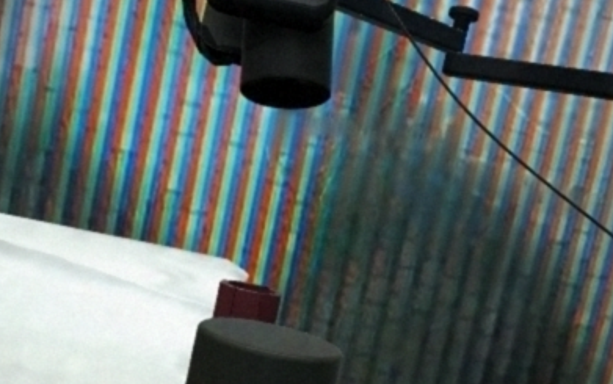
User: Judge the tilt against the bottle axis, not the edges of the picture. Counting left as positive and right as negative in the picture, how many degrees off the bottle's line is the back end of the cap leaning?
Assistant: 9.2°

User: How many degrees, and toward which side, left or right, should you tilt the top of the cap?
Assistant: 9.2 degrees, right

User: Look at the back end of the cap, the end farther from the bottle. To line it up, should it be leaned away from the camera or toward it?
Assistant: Toward it

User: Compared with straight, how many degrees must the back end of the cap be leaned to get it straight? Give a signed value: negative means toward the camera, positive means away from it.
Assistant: -12.9°

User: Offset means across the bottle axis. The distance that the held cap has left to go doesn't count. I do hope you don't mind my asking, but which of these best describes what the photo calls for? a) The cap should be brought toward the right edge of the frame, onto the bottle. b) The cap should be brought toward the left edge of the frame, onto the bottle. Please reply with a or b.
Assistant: a

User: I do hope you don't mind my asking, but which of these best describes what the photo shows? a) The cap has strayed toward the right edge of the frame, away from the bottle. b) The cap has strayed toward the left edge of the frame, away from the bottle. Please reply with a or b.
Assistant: b
